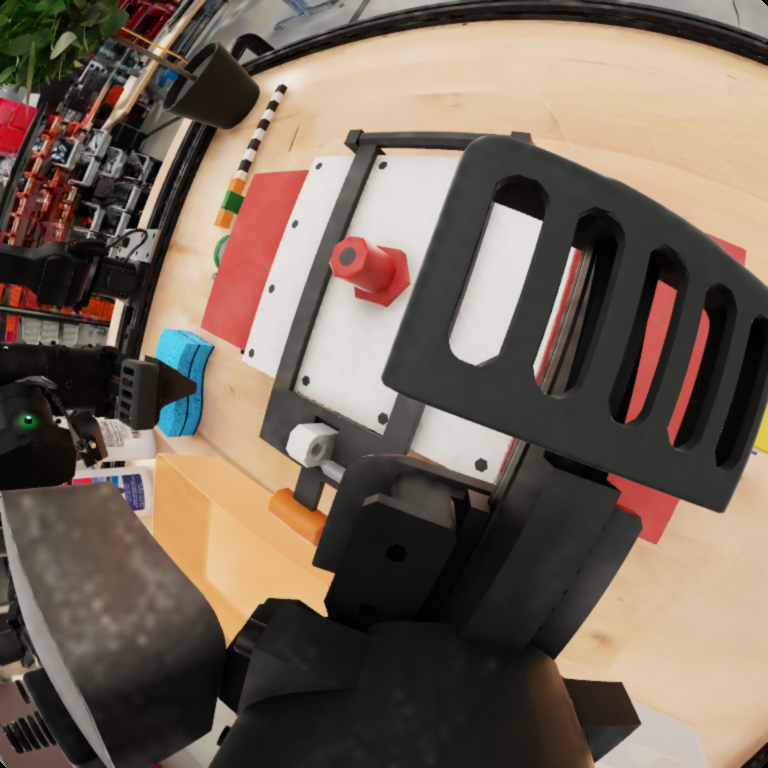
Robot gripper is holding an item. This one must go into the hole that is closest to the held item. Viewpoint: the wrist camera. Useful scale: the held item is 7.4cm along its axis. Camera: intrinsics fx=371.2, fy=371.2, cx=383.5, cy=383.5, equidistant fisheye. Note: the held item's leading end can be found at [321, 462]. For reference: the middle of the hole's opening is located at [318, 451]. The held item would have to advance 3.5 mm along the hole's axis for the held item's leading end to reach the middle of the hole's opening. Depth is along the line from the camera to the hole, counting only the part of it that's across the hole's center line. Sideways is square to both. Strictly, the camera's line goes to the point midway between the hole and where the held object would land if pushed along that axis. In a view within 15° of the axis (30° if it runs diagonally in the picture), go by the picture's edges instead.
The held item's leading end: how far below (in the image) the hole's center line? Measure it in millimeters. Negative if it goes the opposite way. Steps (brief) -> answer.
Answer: Leading end at [321, 462], hole at [318, 451]
Gap along the axis ≈ 3.5 mm
Pushed straight in, it lands at [315, 459]
Its miss has a component of 8.4 px toward the bottom of the picture
Scale that way ≈ 2.24 px/mm
Offset = 8.4 / 2.24 = 3.8 mm
So: +3.8
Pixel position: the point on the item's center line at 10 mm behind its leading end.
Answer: [338, 473]
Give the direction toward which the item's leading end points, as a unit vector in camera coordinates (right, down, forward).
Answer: [-0.80, -0.34, 0.49]
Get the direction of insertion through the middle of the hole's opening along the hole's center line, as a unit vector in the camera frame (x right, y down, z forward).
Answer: [-0.81, -0.35, 0.48]
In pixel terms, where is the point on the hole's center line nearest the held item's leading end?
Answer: [324, 454]
